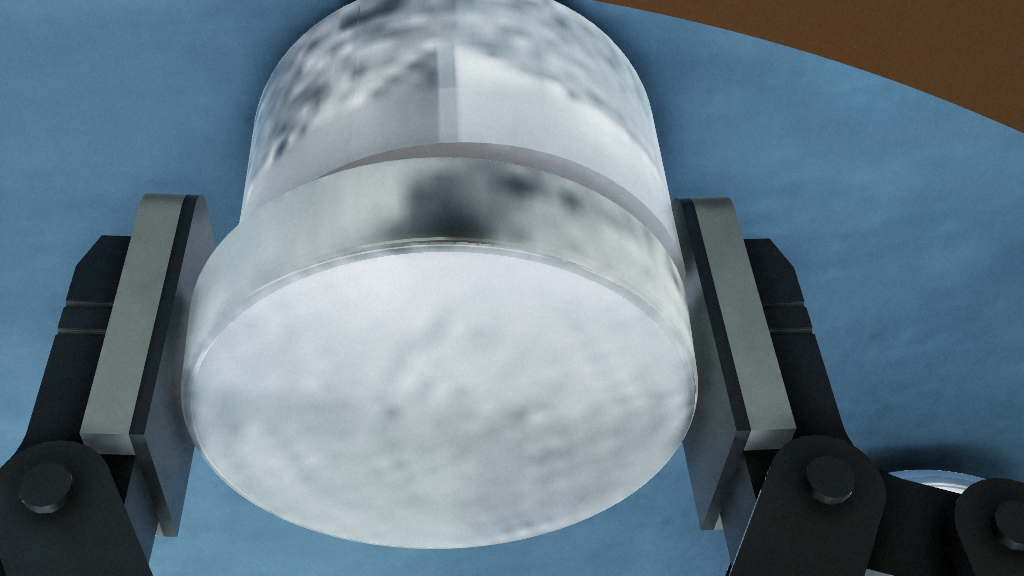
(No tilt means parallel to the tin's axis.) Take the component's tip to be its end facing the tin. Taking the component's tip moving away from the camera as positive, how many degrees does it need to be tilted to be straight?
3°

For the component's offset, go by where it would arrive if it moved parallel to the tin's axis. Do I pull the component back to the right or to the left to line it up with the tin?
right

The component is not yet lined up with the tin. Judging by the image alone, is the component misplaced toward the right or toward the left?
Toward the left

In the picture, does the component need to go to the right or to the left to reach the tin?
It needs to go to the right.
